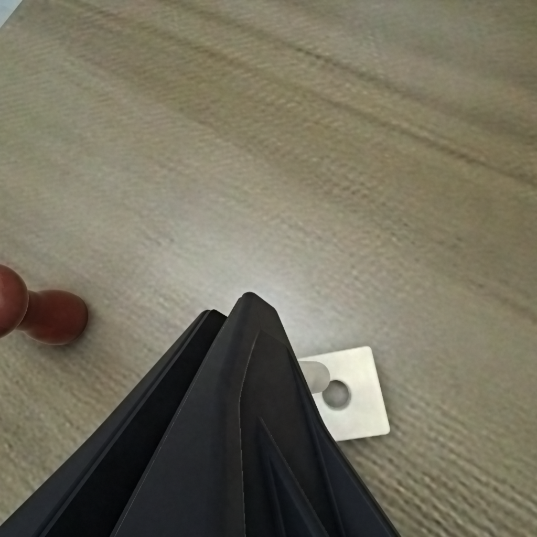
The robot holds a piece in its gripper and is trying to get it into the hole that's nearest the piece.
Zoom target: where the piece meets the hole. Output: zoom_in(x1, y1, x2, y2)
zoom_in(270, 310, 380, 420)
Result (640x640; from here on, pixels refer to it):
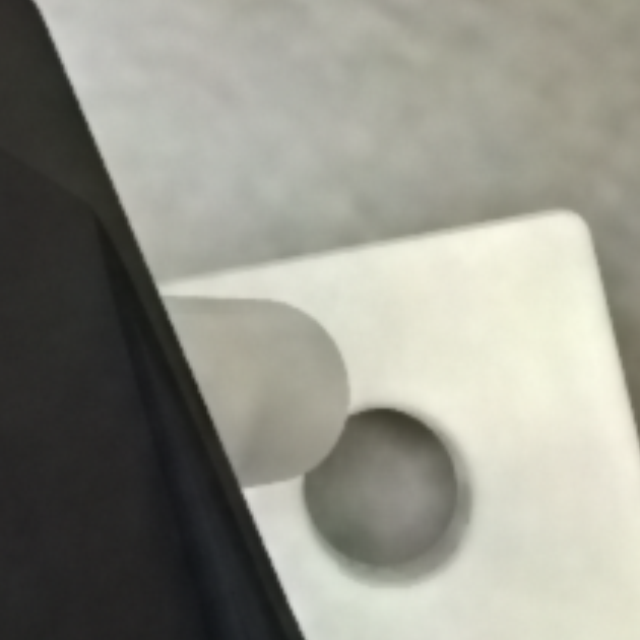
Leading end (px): (265, 390)
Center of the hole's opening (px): (386, 494)
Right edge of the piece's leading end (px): (351, 390)
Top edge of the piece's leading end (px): (262, 299)
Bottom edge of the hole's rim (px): (390, 588)
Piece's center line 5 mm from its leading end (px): (233, 392)
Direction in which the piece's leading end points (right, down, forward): [0.40, 0.21, 0.89]

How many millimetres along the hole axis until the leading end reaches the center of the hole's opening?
Hard to tell when looking along the axis: probably 15 to 31 mm. A look from the side would settle it.
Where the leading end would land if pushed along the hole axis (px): (271, 391)

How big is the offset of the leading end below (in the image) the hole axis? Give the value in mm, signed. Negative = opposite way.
-5.8

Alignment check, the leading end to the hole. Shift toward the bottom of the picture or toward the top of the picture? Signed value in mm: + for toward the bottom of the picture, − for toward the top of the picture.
5.8

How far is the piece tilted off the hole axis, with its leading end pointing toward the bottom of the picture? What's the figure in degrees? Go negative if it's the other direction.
-1

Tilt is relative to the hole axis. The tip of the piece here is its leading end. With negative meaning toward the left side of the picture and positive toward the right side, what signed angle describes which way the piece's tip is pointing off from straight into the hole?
+17°
